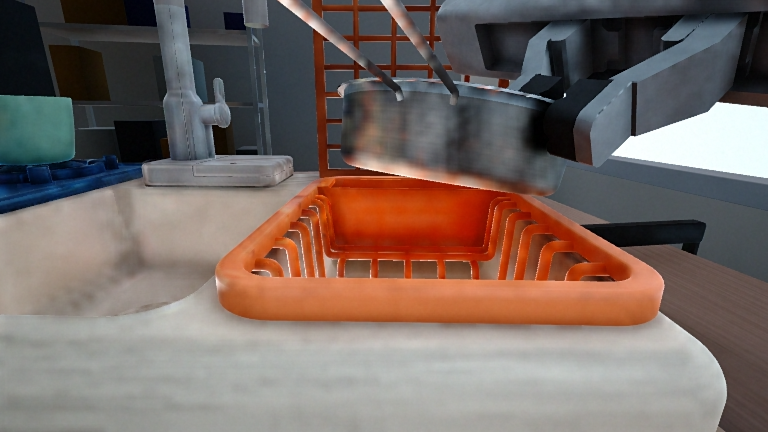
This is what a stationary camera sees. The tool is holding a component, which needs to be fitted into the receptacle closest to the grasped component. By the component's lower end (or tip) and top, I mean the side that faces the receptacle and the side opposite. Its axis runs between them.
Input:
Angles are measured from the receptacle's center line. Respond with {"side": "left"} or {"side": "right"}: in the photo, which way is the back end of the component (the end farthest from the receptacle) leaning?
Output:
{"side": "right"}
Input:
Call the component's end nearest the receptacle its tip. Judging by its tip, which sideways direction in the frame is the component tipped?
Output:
Left
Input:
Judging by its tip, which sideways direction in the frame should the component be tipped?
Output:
Right
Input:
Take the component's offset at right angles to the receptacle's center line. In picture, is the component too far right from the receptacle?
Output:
Yes
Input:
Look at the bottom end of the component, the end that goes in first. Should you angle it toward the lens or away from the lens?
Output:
away
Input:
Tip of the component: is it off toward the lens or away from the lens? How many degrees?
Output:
Toward the lens, 8°
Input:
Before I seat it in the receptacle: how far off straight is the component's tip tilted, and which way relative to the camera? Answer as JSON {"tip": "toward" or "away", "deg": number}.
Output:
{"tip": "toward", "deg": 8}
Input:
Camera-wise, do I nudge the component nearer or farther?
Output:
farther
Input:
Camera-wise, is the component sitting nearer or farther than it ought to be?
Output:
nearer
